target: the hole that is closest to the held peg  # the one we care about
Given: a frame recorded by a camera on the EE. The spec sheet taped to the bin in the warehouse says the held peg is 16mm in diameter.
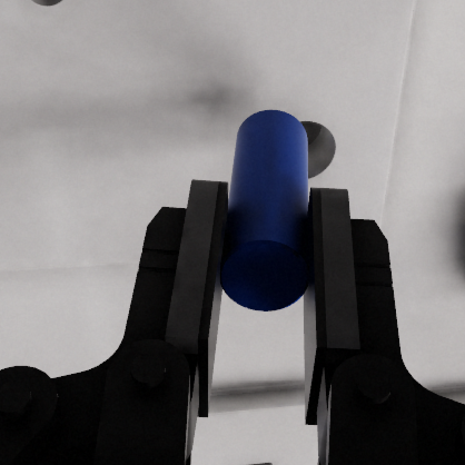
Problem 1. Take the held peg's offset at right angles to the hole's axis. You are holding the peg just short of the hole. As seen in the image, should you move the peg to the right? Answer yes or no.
Yes
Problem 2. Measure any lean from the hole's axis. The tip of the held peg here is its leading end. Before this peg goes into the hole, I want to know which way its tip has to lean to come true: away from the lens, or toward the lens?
Toward the lens
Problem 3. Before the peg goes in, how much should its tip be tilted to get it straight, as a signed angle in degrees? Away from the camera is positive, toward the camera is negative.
-5°
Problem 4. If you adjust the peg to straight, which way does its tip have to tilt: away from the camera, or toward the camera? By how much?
Toward the camera, 5 degrees
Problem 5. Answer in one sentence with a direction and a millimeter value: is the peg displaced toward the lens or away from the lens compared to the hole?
It is displaced 13.8 mm toward the lens.
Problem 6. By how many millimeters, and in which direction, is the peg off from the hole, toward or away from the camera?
13.8 mm toward the camera
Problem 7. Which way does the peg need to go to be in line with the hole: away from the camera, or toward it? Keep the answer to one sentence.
It needs to go away from the camera.
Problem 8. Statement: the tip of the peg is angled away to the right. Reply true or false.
true
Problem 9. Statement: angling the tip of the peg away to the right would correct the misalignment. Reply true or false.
false
